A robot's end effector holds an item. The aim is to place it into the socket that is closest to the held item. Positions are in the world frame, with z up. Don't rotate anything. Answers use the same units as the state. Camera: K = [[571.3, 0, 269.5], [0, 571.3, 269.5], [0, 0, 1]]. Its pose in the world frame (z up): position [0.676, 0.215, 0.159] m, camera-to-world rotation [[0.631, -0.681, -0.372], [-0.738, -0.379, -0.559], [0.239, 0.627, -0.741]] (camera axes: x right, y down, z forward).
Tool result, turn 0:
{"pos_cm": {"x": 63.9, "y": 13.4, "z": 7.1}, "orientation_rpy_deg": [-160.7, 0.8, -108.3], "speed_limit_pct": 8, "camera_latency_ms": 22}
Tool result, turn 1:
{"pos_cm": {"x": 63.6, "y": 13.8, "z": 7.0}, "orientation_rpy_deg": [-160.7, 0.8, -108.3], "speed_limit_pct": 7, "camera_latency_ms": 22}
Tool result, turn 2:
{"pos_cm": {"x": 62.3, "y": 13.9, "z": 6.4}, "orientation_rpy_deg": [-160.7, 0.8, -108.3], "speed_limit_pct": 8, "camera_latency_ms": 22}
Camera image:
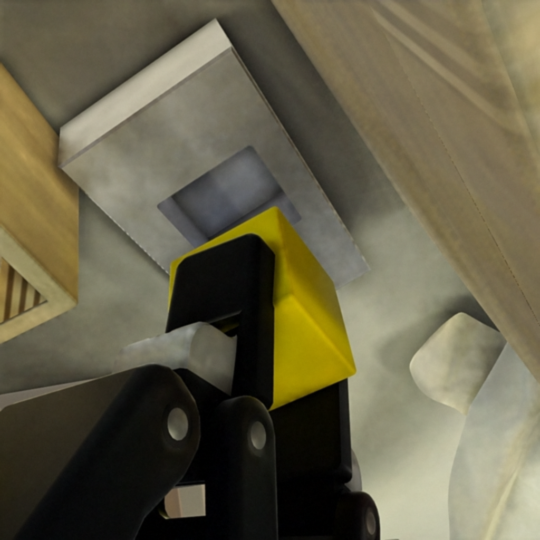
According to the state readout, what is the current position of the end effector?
{"x": 62.3, "y": 13.9, "z": 6.4}

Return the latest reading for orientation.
[-160.7, 0.8, -108.3]

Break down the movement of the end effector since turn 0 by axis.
{"x": -1.6, "y": 0.5, "z": -0.7}

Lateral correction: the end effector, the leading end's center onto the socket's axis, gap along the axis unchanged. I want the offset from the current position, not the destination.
{"x": -0.2, "y": -0.1, "z": 0.0}

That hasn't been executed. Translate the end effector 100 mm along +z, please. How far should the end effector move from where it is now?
{"x": 0.0, "y": 0.0, "z": 10.0}
